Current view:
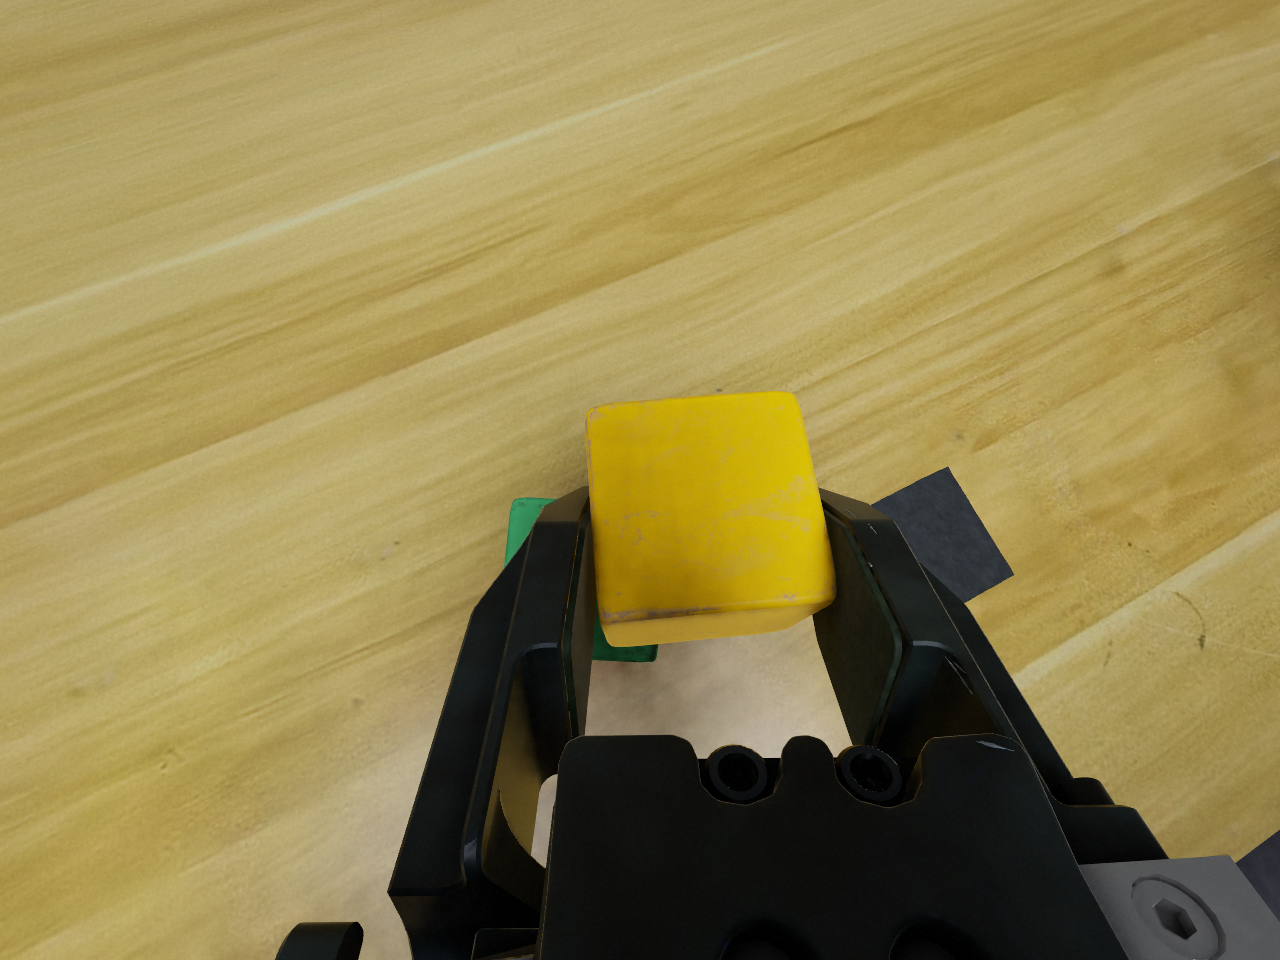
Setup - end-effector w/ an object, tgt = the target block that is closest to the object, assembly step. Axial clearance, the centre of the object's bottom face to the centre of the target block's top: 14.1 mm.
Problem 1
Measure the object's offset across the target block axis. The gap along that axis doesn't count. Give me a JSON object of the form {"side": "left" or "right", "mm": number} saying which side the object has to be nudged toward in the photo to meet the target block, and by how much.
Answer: {"side": "left", "mm": 24.7}
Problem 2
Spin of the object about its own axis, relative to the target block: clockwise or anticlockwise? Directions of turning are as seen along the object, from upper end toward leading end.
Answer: anticlockwise
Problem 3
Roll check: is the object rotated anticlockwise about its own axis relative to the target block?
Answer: yes
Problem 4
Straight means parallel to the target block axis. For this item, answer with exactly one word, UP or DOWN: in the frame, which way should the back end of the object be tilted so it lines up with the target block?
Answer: DOWN
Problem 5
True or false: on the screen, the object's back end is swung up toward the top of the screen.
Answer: True
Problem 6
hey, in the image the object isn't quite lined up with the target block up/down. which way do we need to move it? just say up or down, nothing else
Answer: down
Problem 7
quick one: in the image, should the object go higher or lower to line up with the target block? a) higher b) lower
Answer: b
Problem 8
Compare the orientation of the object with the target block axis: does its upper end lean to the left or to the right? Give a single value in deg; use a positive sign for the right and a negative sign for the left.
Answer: -3
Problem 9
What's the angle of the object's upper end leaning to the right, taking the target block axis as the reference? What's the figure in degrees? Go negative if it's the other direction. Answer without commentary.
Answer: -3
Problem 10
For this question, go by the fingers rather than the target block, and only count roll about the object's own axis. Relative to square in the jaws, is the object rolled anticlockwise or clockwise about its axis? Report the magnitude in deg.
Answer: 5 deg anticlockwise
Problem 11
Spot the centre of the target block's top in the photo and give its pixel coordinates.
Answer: x=582, y=576
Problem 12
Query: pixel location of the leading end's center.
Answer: x=686, y=553
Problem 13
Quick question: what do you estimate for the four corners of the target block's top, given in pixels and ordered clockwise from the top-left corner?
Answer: x=510, y=494, x=664, y=504, x=658, y=664, x=492, y=655
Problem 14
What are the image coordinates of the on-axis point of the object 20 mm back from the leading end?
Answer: x=694, y=528
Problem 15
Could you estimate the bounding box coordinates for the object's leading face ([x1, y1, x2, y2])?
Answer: [595, 466, 786, 649]
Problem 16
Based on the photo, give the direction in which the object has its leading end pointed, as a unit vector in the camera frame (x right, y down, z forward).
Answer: [-0.01, 0.36, 0.93]
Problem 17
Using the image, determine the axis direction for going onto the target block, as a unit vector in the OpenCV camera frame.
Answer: [-0.06, 0.27, 0.96]
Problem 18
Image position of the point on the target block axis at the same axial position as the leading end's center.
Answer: x=580, y=569
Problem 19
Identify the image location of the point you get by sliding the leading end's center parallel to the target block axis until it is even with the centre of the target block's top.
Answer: x=679, y=561
